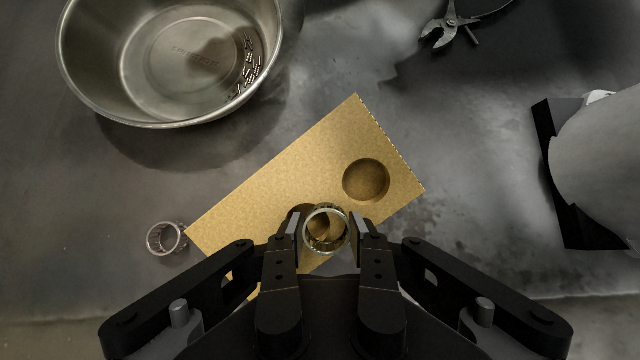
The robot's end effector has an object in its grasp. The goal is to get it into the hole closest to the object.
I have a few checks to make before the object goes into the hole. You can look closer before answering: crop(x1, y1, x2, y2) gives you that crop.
crop(230, 140, 380, 290)
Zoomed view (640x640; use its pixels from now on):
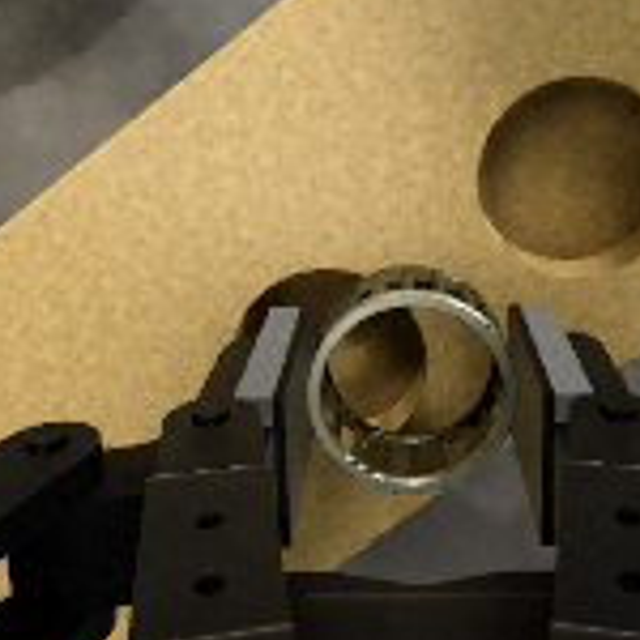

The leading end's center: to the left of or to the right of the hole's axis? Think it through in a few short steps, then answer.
Leading end at (410, 356), hole at (329, 363)
Gap along the axis ≈ 1.8 mm
Pushed straight in, it lands at (410, 352)
Its miss has a component of 80.0 px to the right
Scale that way ≈ 5.6 px/mm
Offset = 80.0 / 5.6 = 14.3 mm
Answer: right

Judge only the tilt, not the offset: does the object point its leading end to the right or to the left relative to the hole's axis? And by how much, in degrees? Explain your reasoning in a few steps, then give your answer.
Leading end at (410, 356)
10 mm back along its center line: (411, 377)
If it were straight, that would be at (410, 380)
The difference has a component of 0.0 px to the left
At about 6.04 px/mm, that's 0.0 / 6.04 = 0.0 mm
Its back end leans asin(0.0 / 10) = 0° that way
Answer: 0°

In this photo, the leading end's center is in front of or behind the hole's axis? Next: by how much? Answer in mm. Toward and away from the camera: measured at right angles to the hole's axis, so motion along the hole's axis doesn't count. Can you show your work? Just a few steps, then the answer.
Leading end at (410, 356), hole at (329, 363)
Gap along the axis ≈ 1.8 mm
Pushed straight in, it lands at (410, 352)
Its miss has a component of 17.6 px toward the viewer
Scale that way ≈ 5.28 px/mm
Offset = 17.6 / 5.28 = 3.3 mm
Answer: 3.3 mm in front
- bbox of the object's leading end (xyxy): [316, 265, 504, 446]
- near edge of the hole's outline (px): (336, 269)
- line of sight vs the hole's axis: 23°
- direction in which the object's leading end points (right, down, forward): [0.02, -0.14, 0.99]
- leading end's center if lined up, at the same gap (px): (328, 367)
